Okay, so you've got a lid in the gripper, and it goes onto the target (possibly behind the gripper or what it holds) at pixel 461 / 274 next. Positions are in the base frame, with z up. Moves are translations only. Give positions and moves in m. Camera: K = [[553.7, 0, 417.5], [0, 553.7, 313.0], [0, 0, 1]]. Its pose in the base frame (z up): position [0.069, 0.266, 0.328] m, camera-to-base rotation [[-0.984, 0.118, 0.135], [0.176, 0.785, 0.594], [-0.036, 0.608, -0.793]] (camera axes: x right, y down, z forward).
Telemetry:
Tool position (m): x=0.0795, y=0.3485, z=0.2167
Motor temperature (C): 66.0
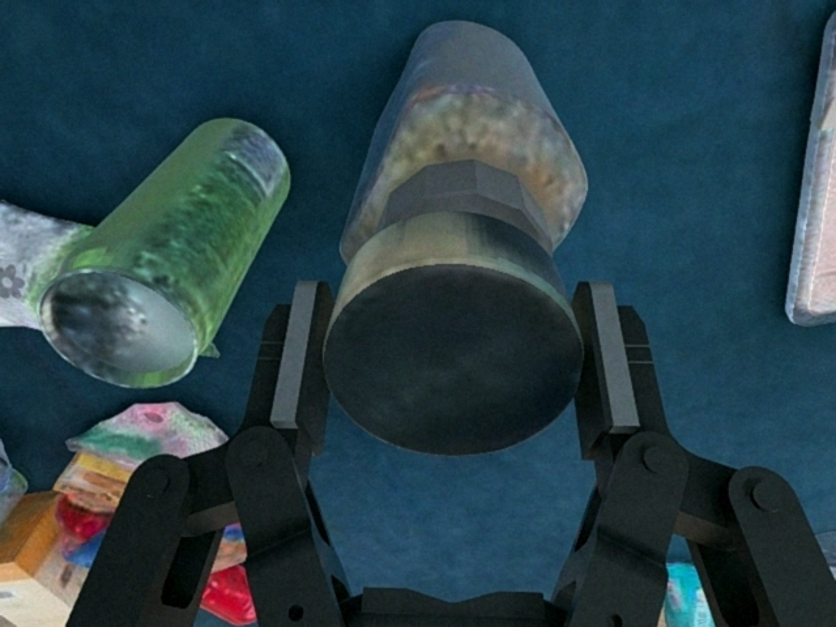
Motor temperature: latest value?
66.0 C
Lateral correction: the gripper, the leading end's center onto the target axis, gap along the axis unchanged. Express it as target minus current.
x=-0.0034, y=0.0008, z=0.0000
